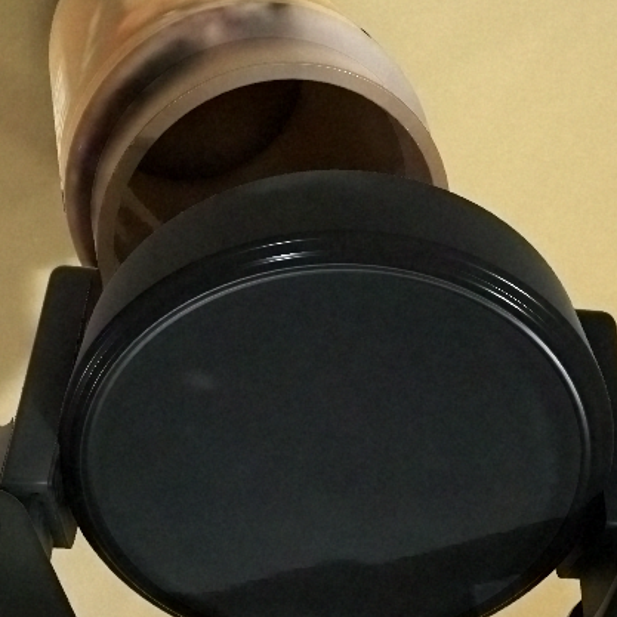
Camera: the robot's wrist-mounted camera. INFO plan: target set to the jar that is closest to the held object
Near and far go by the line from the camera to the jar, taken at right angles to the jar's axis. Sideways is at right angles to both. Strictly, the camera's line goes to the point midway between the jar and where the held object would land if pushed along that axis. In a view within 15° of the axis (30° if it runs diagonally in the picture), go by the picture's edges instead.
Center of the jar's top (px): (282, 245)

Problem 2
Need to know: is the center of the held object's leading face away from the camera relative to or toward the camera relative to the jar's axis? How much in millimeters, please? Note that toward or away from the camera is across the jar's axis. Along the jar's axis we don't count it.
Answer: Away, 3.8 mm

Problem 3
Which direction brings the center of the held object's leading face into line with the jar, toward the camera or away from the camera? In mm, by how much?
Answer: Toward, 3.8 mm
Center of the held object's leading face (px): (333, 404)
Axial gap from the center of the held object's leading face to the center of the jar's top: 42.5 mm
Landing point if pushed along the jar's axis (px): (270, 271)
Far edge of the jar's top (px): (344, 374)
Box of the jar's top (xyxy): [96, 62, 450, 394]

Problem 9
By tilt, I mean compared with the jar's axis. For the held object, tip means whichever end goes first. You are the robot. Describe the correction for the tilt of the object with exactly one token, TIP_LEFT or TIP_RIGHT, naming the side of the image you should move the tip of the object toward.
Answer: TIP_LEFT

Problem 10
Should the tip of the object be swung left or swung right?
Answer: It should be swung left.
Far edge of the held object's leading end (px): (409, 564)

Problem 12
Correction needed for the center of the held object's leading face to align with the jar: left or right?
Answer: Right

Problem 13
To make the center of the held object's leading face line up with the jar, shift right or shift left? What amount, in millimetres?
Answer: Right, 4.1 mm
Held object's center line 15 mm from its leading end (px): (335, 472)
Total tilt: 15 deg
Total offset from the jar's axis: 5.6 mm
